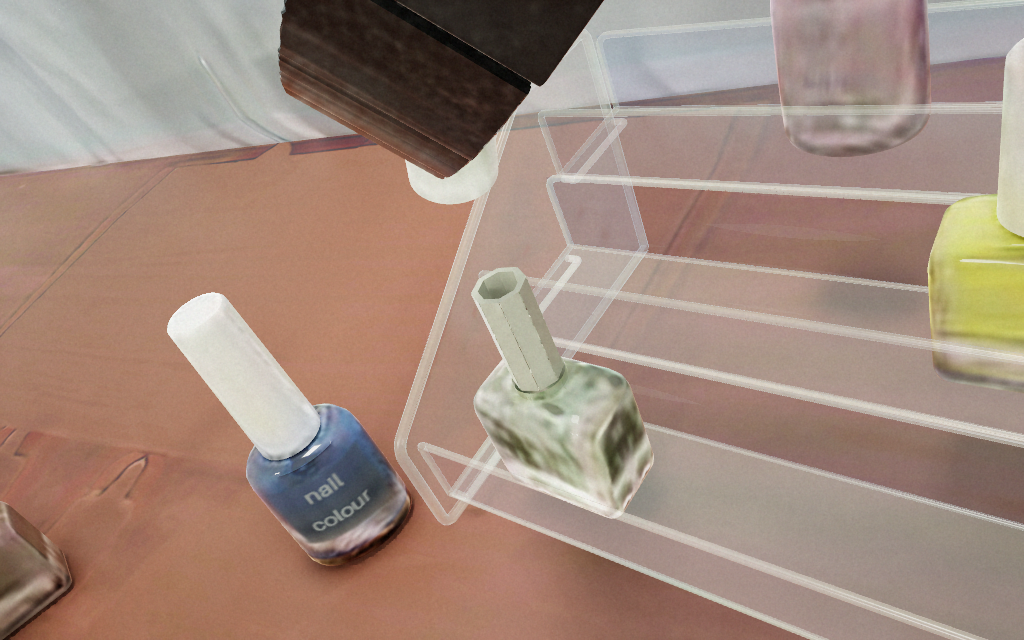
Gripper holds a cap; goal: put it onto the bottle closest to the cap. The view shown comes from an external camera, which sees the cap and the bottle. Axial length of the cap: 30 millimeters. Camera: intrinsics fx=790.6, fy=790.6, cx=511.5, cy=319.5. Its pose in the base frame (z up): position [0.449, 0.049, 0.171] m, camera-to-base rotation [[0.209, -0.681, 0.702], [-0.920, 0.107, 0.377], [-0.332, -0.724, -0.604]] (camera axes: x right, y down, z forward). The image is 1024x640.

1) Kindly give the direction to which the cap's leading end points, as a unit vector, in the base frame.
[0.17, 0.33, -0.93]
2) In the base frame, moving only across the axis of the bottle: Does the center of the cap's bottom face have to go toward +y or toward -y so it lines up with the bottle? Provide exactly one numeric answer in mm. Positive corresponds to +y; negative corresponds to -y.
+4
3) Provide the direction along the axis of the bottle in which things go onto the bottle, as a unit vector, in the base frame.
[0.00, 0.00, -1.00]
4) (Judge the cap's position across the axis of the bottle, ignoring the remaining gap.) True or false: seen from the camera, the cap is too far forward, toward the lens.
True
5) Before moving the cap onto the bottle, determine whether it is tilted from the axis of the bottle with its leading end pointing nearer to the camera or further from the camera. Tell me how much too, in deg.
Further, 18.1 degrees
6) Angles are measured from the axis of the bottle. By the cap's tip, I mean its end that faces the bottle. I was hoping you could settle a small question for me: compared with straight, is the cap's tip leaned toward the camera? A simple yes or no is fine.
No
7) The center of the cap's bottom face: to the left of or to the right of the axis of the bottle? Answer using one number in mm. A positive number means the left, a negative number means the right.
-1
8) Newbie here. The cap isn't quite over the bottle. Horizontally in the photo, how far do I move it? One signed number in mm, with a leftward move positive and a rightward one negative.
+1 mm
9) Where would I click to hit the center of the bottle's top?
[498, 285]
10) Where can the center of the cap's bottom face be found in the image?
[453, 171]
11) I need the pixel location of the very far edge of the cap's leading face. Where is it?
[443, 143]
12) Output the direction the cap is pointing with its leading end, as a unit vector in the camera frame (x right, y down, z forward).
[0.04, 0.59, 0.80]
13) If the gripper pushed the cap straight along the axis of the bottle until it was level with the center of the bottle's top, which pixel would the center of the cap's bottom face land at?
[510, 297]
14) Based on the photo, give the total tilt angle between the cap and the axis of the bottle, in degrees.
21.8 degrees
